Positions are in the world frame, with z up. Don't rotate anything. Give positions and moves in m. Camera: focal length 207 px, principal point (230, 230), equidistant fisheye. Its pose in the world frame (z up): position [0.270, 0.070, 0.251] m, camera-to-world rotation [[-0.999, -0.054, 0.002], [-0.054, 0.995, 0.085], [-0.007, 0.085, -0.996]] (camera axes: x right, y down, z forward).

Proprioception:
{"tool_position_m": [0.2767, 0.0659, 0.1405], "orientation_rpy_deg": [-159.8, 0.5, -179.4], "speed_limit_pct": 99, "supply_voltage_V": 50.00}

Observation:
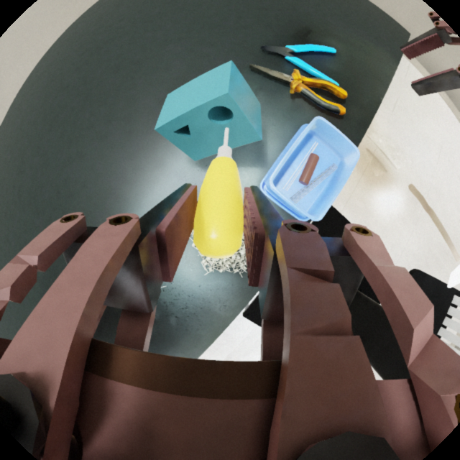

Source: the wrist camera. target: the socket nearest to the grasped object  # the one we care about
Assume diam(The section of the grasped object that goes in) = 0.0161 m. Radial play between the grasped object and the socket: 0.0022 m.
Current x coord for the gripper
0.2767 m
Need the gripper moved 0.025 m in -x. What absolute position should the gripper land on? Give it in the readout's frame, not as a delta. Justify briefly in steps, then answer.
Now at [0.2767, 0.0659, 0.1405]
Move by [-0.0250, 0.0000, 0.0000]
x: 0.2767 - 0.0250 = 0.2517
y: 0.0659 + 0.0000 = 0.0659
z: 0.1405 + 0.0000 = 0.1405
Final answer: [0.2517, 0.0659, 0.1405]
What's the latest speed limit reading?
99%
